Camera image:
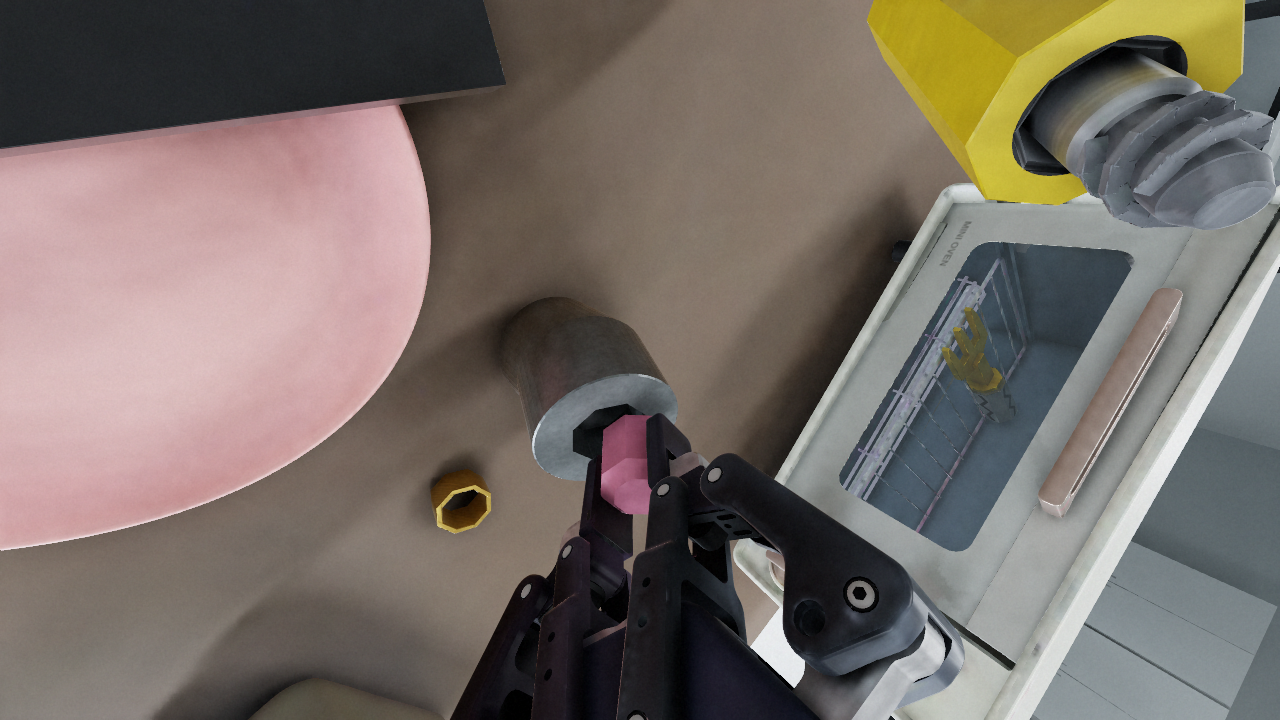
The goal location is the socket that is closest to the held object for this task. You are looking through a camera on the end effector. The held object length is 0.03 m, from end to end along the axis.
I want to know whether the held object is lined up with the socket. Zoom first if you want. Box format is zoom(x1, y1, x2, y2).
zoom(530, 330, 740, 540)
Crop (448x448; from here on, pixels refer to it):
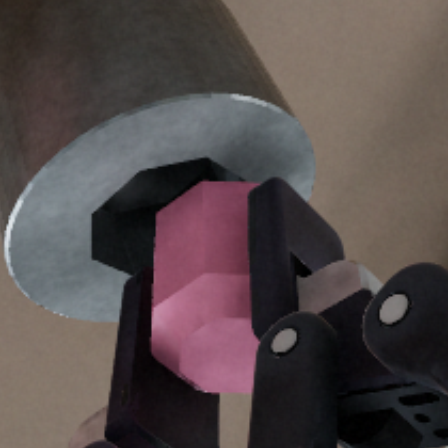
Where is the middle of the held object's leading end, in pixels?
[226, 237]
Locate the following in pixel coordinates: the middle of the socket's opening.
[169, 219]
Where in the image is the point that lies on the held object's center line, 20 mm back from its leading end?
[231, 312]
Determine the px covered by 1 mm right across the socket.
5.1
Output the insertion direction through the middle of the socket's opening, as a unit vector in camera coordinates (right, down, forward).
[-0.36, -0.62, 0.70]
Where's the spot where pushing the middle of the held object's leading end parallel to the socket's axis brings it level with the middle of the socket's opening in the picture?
[214, 210]
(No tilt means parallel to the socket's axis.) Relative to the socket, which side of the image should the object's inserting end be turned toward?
Left
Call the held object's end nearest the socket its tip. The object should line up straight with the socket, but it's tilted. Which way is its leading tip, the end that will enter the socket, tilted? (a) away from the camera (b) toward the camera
a
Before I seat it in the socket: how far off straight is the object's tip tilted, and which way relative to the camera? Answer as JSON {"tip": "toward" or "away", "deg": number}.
{"tip": "away", "deg": 15}
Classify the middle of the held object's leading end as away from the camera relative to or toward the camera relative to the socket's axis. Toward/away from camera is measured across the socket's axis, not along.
away
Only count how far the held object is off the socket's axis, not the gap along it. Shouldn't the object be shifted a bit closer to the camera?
Yes
